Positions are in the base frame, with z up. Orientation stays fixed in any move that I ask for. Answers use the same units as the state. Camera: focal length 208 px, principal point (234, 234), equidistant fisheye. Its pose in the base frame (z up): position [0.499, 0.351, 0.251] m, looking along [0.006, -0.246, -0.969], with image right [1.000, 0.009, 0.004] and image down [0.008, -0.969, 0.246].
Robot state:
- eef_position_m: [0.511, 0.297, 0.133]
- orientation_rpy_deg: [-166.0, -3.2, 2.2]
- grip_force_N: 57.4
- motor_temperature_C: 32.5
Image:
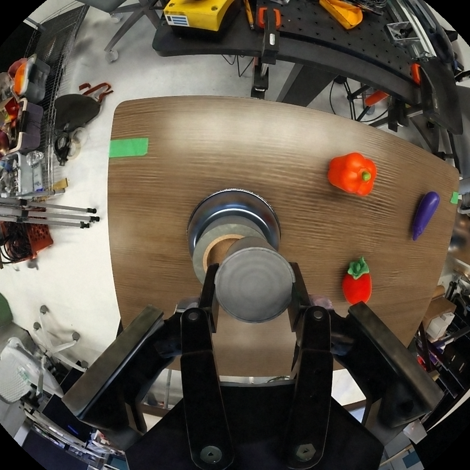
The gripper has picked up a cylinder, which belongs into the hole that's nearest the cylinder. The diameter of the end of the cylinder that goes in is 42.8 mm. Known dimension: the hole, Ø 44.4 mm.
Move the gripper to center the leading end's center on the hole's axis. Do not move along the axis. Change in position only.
[-0.015, -0.003, 0.000]
